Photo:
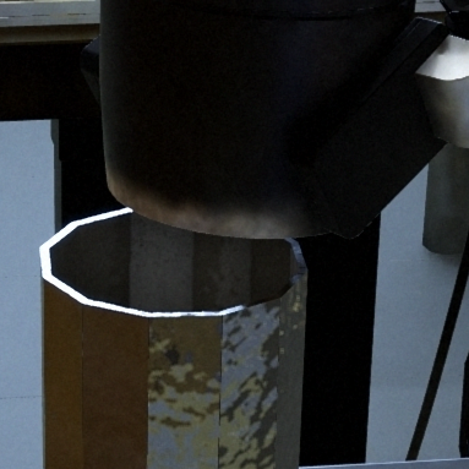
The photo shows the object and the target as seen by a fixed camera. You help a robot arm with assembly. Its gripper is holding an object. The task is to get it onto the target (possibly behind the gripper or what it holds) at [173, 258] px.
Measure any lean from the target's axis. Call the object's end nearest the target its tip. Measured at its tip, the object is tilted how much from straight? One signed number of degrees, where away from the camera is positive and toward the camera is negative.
-3°
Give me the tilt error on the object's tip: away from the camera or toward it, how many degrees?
Toward the camera, 3°
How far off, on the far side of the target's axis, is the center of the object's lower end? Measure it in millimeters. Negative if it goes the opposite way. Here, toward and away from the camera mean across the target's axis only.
13.6
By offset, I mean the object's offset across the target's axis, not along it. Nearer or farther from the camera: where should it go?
nearer
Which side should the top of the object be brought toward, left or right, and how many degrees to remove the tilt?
Left, 2°
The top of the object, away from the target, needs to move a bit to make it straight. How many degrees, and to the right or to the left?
2° to the left
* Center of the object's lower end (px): [241, 194]
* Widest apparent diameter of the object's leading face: 268 px
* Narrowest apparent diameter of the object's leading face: 89 px
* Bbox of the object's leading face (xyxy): [106, 150, 374, 242]
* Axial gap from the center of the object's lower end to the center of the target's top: 7.6 mm
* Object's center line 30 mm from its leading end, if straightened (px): [247, 44]
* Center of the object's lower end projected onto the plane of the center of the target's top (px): [239, 230]
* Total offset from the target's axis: 18.3 mm
